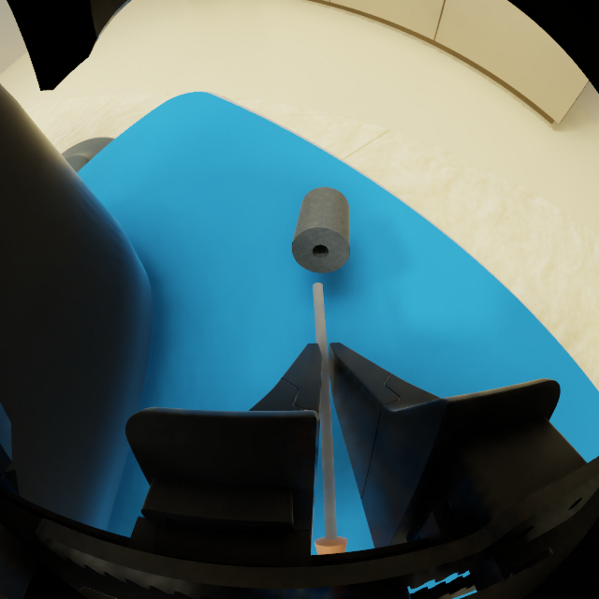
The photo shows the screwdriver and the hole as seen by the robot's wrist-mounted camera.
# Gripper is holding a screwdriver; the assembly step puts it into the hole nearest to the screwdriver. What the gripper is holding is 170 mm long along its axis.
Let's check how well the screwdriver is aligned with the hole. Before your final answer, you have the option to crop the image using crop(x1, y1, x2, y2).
crop(250, 230, 370, 350)
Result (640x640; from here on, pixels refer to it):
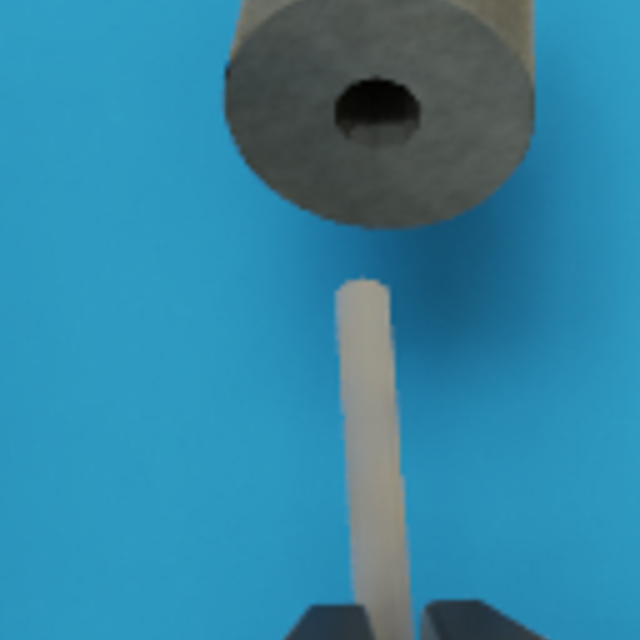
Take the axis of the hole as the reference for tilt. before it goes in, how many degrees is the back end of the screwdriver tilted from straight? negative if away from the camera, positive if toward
-16.5°
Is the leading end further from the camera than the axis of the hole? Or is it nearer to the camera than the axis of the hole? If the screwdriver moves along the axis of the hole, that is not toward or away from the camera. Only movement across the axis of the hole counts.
Further
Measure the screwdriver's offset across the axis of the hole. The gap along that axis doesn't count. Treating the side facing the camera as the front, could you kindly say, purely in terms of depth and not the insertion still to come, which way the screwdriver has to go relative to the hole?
Toward the front
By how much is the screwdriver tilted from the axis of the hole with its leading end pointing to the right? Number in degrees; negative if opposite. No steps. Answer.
-9.1
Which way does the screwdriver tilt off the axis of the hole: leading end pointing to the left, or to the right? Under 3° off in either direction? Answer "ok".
Left
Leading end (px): (361,289)
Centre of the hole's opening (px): (377,114)
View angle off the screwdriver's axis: 60.9°
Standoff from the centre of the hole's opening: 18 mm
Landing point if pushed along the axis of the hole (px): (376,152)
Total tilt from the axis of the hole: 18.8°
